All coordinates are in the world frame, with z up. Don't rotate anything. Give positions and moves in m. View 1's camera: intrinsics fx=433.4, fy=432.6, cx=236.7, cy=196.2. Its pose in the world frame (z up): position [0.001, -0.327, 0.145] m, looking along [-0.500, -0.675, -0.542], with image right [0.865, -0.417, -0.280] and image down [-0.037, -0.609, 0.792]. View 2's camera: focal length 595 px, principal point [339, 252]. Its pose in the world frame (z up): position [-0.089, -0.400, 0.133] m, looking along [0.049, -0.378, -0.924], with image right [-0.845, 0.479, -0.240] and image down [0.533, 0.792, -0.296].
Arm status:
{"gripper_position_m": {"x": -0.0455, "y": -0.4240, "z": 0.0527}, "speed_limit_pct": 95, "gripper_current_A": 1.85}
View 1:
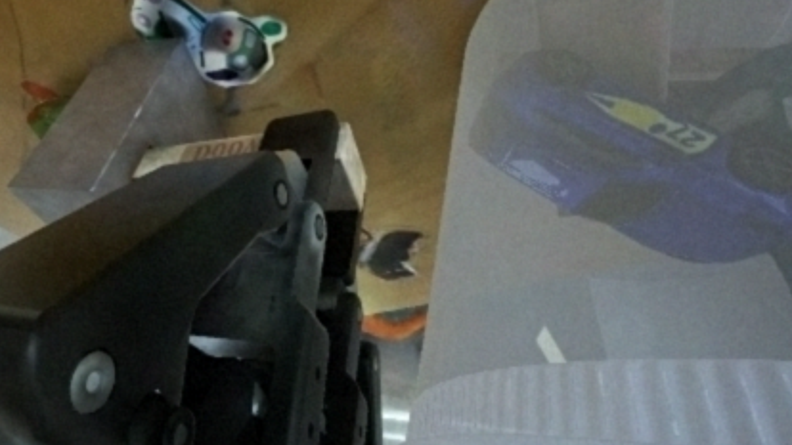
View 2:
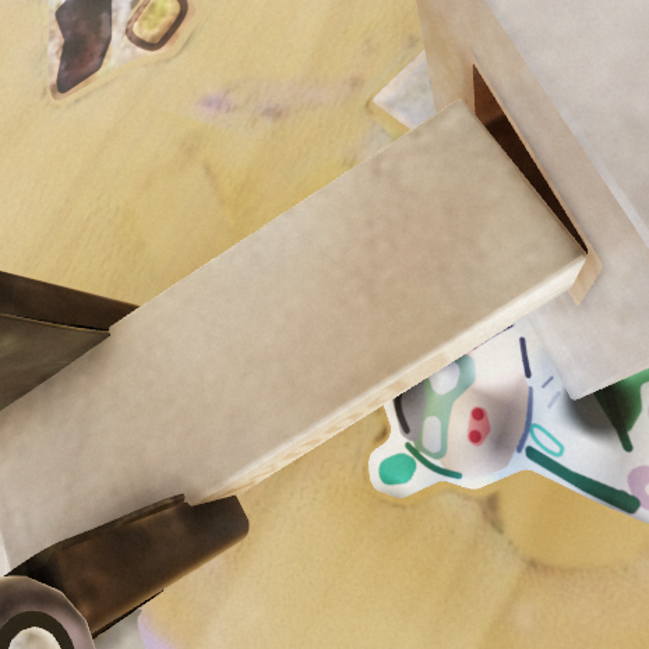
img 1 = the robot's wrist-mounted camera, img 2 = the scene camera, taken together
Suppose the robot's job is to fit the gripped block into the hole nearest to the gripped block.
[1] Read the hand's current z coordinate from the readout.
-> 0.0527
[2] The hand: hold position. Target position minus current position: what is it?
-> {"x": 0.0000, "y": 0.0000, "z": 0.0000}
